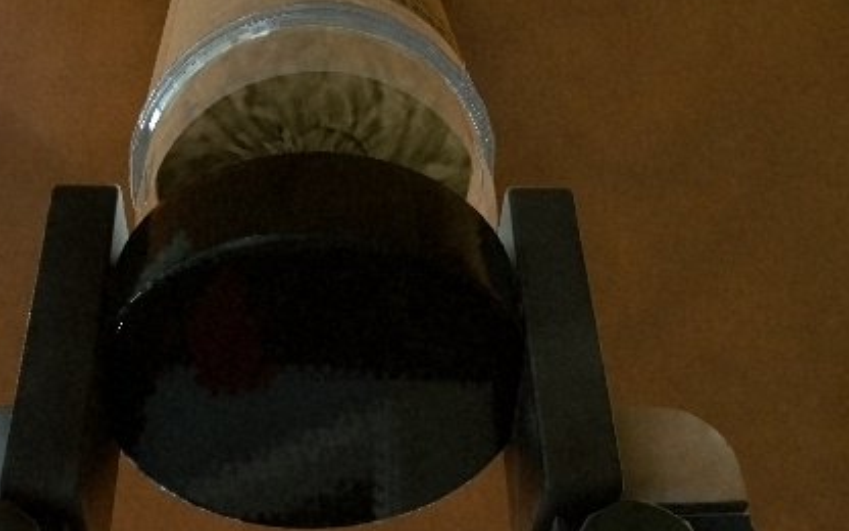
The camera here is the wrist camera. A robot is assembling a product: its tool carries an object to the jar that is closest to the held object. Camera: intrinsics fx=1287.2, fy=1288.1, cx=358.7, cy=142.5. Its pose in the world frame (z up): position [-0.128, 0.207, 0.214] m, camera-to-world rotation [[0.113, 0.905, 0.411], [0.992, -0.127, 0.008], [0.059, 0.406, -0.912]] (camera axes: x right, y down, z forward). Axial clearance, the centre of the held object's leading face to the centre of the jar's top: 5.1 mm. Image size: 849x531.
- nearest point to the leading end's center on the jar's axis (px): (319, 252)

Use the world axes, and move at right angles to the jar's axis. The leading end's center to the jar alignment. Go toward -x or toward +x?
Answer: -x
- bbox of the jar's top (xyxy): [137, 63, 496, 380]
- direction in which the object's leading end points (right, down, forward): [-0.03, -0.60, 0.80]

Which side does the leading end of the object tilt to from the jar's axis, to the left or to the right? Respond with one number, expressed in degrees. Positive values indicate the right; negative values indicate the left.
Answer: +2.0

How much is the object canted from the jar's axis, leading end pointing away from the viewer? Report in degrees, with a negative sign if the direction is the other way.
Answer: -12.7

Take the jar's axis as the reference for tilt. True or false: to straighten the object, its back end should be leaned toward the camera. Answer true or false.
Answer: true

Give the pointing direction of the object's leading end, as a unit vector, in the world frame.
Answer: [-0.22, 0.05, -0.97]
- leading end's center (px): (314, 310)
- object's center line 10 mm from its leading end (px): (314, 379)

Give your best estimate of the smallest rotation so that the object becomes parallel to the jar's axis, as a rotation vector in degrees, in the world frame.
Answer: [-3, -13, 0]

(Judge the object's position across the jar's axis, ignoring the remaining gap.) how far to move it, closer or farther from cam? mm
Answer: closer, 7.2 mm

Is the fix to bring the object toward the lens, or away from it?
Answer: Toward the lens, 7.2 mm.
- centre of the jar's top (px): (317, 230)

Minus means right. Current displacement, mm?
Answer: 0.9 mm

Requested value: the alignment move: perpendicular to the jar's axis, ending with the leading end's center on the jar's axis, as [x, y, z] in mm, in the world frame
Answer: [-7.1, 1.4, 0.0]
